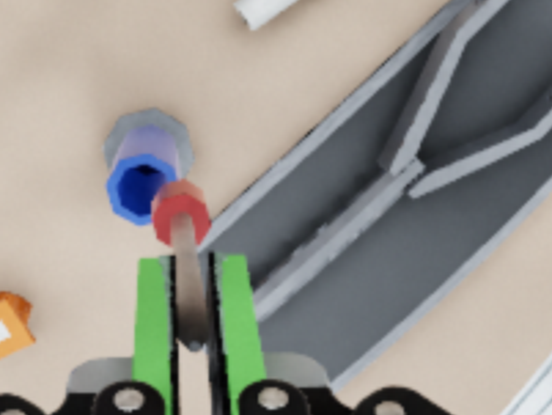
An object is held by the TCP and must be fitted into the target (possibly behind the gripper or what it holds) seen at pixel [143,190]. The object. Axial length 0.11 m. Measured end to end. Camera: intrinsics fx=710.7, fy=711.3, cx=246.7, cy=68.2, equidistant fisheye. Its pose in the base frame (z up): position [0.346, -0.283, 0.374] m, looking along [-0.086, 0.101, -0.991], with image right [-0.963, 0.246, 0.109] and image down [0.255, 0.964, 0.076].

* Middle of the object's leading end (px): (179, 205)
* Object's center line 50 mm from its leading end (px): (184, 251)
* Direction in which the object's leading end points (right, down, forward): [-0.12, -0.07, 0.99]
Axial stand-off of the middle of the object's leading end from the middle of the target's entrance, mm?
Can't tell exactly from nearly end-on: probably 33 to 64 mm. A look from the side would settle it.
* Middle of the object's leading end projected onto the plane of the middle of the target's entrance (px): (177, 173)
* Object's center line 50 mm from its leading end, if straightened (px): (183, 252)
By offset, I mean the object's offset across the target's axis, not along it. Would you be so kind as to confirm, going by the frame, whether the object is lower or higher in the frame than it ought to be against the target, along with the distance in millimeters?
Higher, 7.3 mm
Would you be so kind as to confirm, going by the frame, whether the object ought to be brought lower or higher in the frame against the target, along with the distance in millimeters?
Lower, 7.3 mm
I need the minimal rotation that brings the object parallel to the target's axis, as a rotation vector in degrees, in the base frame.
[0, 1, 0]
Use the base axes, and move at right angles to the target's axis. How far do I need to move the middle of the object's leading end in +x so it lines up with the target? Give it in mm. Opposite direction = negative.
15.9
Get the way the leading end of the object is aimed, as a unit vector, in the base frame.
[0.01, 0.00, -1.00]
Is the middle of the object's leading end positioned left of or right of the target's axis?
Right
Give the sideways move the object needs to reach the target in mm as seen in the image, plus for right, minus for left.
-14.6 mm
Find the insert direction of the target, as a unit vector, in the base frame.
[0.00, 0.00, -1.00]
